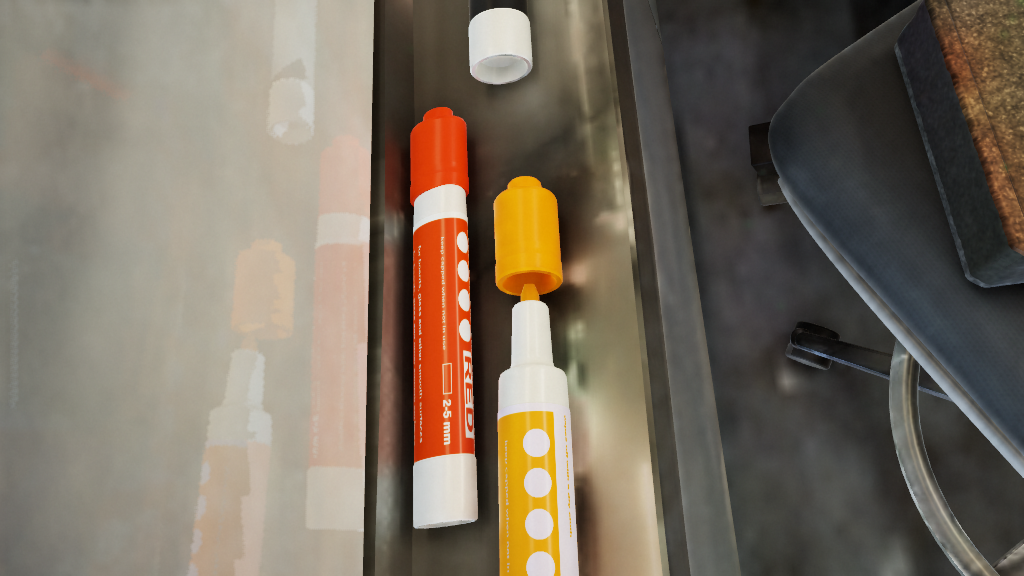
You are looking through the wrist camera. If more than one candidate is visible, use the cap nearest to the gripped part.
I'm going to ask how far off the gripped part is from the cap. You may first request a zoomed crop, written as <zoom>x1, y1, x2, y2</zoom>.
<zoom>450, 210, 630, 390</zoom>
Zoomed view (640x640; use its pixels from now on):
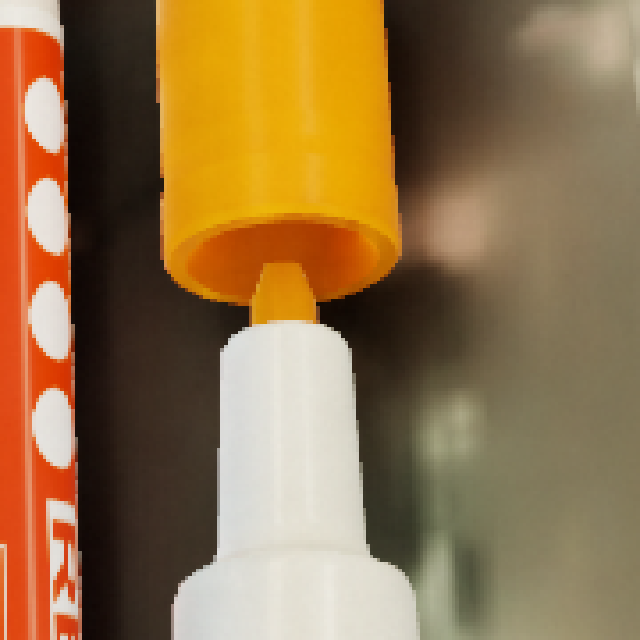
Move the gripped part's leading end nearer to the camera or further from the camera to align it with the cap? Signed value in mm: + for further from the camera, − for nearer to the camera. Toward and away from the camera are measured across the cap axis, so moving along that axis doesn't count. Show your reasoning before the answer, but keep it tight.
Leading end at (282, 266), cap at (282, 261)
Gap along the axis ≈ 1.8 mm
Pushed straight in, it lands at (281, 243)
Its miss has a component of 18.2 px nearer to the camera
Scale that way ≈ 5.32 px/mm
Offset = 18.2 / 5.32 = 3.4 mm
Final answer: 3.4
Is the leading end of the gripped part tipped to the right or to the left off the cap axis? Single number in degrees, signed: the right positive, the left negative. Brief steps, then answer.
Leading end at (282, 266)
20 mm back along its center line: (292, 522)
If it were straight, that would be at (295, 527)
The difference has a component of 3.1 px to the left
At about 14.25 px/mm, that's 3.1 / 14.25 = 0.2 mm
Its tail end leans asin(0.2 / 20) = 1° that way, so its leading end points to the right
Final answer: 1
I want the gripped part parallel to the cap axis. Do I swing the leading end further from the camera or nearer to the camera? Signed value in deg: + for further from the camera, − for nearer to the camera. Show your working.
If it were straight, the gripped part would be seen about 67° from end-on
It's seen about 64° from end-on
Its tail end leans 67 - 64 = 3° nearer to the camera, so its leading end points further from the camera
Final answer: -3
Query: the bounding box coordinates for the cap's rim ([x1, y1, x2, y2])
[190, 223, 374, 297]
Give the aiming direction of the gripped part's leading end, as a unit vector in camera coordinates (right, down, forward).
[-0.02, -0.90, 0.44]
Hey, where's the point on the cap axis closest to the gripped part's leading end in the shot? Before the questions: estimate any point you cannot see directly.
(283, 283)
